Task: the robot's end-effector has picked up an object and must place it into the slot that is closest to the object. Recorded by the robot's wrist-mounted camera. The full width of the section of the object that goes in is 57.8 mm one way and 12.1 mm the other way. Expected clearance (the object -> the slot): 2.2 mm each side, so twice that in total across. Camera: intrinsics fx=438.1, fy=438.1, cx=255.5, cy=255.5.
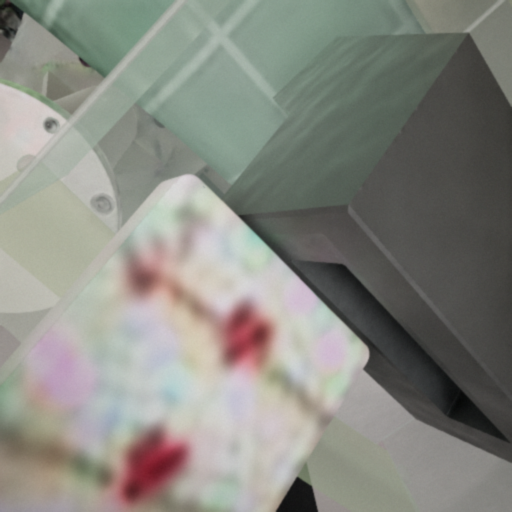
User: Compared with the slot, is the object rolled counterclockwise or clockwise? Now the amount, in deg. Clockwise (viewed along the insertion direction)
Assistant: Clockwise, 0.6 deg
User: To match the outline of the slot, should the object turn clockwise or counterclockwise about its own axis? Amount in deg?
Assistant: Counterclockwise, 0.6 deg
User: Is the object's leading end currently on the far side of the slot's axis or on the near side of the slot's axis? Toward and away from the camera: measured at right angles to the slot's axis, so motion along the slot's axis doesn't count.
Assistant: Near side
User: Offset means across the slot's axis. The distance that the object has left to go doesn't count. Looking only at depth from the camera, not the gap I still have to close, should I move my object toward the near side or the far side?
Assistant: Toward the far side.
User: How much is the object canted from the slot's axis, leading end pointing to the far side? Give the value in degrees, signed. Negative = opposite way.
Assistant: -1.3
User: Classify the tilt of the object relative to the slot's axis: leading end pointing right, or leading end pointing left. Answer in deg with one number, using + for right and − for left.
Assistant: +0.4
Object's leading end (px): (278, 267)
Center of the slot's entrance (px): (406, 356)
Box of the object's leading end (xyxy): [169, 168, 373, 347]
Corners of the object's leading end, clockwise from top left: (169, 175), (190, 168), (373, 347), (339, 335)
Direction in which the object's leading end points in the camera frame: [0.58, -0.77, 0.25]
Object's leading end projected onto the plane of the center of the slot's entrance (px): (279, 265)
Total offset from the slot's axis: 32.2 mm
